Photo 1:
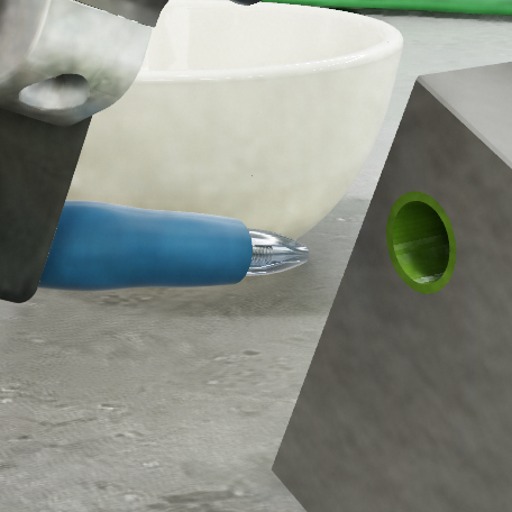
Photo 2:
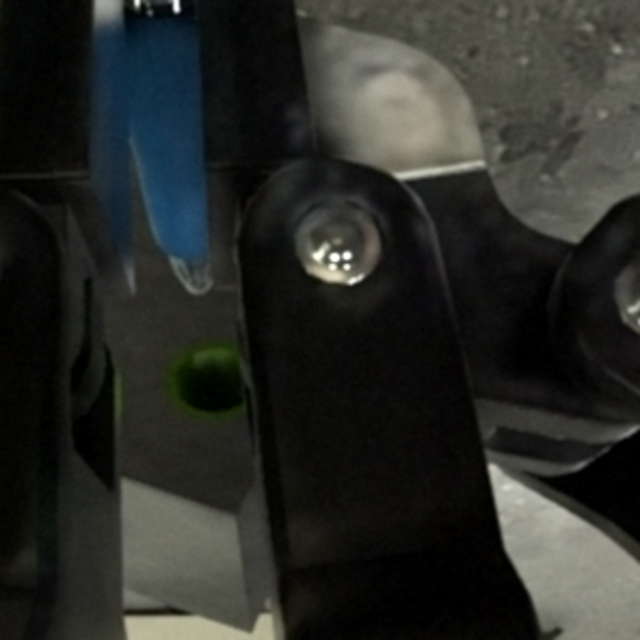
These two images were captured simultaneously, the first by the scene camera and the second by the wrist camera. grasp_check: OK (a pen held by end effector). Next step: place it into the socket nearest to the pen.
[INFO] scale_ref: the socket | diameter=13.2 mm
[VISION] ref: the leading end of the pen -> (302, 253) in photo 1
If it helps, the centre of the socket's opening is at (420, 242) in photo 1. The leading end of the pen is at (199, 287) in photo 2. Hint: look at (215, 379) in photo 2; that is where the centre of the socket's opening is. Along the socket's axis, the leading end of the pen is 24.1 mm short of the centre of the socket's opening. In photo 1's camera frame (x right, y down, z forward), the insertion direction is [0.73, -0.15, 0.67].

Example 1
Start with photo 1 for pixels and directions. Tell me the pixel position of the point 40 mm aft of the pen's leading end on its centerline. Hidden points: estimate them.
(74, 245)

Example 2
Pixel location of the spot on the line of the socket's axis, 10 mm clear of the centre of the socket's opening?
(372, 253)

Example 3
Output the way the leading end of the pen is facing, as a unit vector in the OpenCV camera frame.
[0.72, 0.05, 0.70]

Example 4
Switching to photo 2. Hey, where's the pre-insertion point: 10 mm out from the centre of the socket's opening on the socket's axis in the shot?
(210, 338)

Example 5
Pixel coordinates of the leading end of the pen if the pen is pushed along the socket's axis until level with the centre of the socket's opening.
(213, 392)

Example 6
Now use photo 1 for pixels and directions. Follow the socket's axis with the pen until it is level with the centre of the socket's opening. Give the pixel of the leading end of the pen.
(423, 226)

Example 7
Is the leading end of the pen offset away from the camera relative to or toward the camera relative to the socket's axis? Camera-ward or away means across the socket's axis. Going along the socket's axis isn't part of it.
toward

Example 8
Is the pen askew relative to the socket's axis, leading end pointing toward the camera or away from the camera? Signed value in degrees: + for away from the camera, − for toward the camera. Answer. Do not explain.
3.4

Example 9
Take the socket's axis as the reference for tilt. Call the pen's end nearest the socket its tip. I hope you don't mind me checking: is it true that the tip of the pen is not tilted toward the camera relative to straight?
Yes

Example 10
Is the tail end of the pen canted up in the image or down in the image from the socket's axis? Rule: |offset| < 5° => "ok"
up

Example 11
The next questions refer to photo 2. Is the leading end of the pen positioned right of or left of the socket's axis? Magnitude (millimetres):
left, 0.7 mm

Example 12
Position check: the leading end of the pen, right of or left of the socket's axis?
left
